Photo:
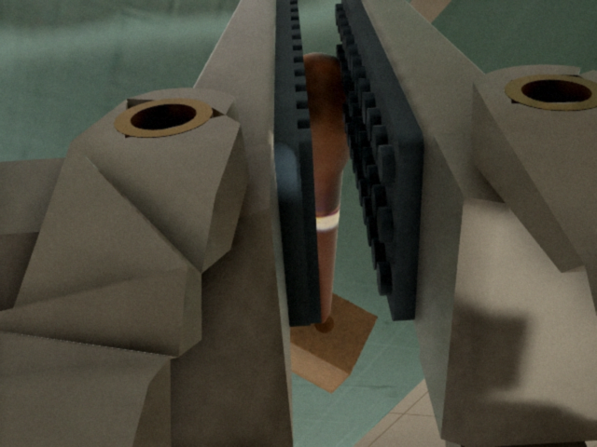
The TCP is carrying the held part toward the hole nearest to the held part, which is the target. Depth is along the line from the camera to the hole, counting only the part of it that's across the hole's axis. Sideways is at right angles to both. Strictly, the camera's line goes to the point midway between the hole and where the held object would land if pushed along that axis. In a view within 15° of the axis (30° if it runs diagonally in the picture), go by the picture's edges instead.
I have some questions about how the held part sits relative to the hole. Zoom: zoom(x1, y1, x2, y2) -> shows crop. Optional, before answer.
zoom(270, 280, 370, 380)
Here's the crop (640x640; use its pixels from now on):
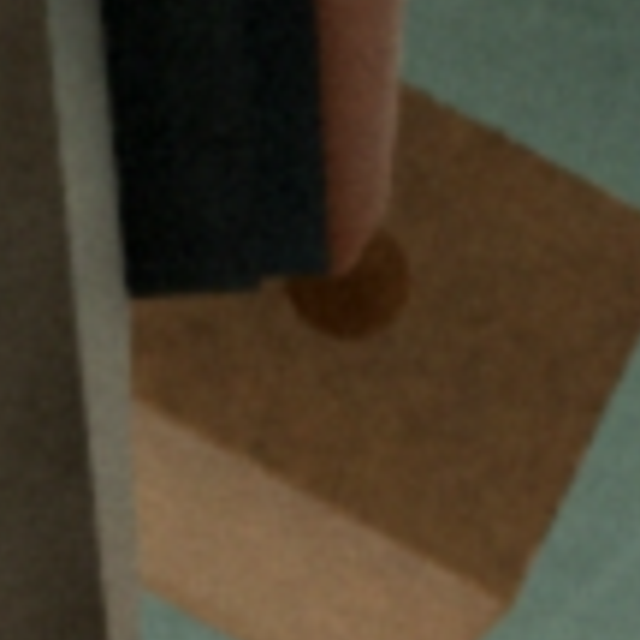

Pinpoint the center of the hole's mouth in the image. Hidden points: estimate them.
(346, 277)

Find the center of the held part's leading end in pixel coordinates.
(327, 246)

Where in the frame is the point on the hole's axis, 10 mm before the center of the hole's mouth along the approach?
(370, 234)

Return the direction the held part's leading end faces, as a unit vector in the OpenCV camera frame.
[0.04, 0.39, 0.92]

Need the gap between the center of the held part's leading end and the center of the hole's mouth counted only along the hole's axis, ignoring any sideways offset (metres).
0.016 m

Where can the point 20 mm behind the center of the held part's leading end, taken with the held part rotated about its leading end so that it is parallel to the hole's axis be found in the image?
(378, 145)

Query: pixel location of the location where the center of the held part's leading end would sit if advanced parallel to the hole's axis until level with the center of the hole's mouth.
(291, 317)

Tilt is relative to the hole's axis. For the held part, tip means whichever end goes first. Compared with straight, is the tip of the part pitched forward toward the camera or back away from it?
The tip is pitched back away from the camera.

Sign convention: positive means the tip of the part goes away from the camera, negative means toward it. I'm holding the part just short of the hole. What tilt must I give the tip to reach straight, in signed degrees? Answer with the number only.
-4

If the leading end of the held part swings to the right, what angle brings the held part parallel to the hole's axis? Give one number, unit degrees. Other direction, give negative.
-7

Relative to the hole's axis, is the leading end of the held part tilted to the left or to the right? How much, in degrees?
right, 7 degrees

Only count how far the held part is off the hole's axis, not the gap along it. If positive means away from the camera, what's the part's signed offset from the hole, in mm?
-4 mm
